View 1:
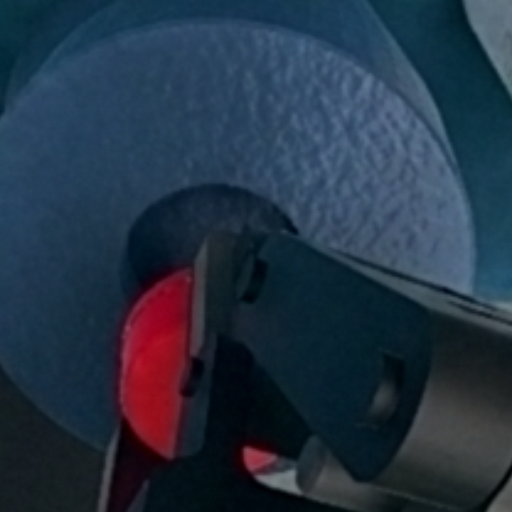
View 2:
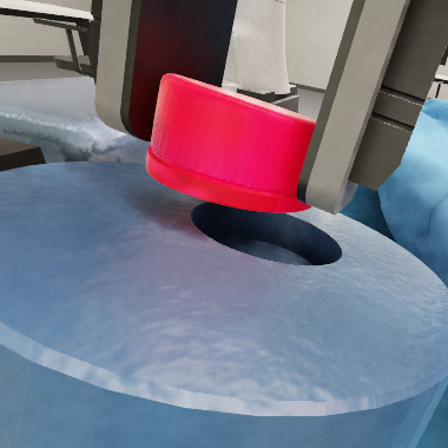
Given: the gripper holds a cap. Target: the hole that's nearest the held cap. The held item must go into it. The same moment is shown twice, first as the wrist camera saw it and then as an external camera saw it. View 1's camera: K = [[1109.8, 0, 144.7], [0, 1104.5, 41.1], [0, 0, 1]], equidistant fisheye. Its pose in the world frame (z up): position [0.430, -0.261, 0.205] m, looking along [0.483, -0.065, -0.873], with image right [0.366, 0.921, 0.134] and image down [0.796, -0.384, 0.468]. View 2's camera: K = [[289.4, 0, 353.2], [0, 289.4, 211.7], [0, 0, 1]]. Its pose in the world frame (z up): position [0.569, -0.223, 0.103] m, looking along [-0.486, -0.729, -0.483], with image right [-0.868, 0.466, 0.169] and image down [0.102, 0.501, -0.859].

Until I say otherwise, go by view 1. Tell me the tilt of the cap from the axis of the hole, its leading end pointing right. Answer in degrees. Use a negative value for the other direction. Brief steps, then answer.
Leading end at [217, 345]
10 mm back along its center line: [218, 380]
If it were straight, that would be at [212, 377]
The difference has a component of 5.7 px right
At about 6.39 px/mm, that's 5.7 / 6.39 = 0.9 mm
Its tail end leans asin(0.9 / 10) = 5° that way, so its leading end points left
Final answer: -5
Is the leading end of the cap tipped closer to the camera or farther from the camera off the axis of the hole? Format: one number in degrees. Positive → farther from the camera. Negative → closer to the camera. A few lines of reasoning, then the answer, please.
If it were straight, the cap would be seen about 31° from end-on
It's seen about 33° from end-on
Its tail end leans 33 - 31 = 2° farther from the camera, so its leading end points closer to the camera
Final answer: -2
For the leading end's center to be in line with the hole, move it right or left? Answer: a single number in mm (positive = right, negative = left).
-2.7
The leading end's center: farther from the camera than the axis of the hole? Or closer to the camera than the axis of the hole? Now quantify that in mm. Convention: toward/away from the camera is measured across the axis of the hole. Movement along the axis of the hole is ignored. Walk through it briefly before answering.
View 1: leading end at [217, 345], hole at [213, 273]
View 2: leading end at [239, 181], hole at [272, 229]
Let g be the gap along the axis, d the offset away from view 1's camera, and s the offset to the right in view 1
s ≈ 2.7 mm
In view 1 it looks 11.8 mm out along the axis: 0.46 g + 0.89 d - 0.01 s = 11.8
In view 2 it looks 7.5 mm out along the axis: 0.95 g + 0.03 d - 0.32 s = 7.5
Solving: g = 8.5 mm, d = 8.9 mm
Final answer: 8.9 mm farther
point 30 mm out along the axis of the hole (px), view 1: [196, 366]
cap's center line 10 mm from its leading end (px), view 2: [251, 133]
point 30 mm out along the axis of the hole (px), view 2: [315, 95]
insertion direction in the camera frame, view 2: [-0.35, 0.92, 0.19]
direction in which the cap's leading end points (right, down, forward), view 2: [-0.32, 0.90, 0.28]
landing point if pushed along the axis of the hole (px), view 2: [228, 219]
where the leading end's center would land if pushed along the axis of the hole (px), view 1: [221, 320]
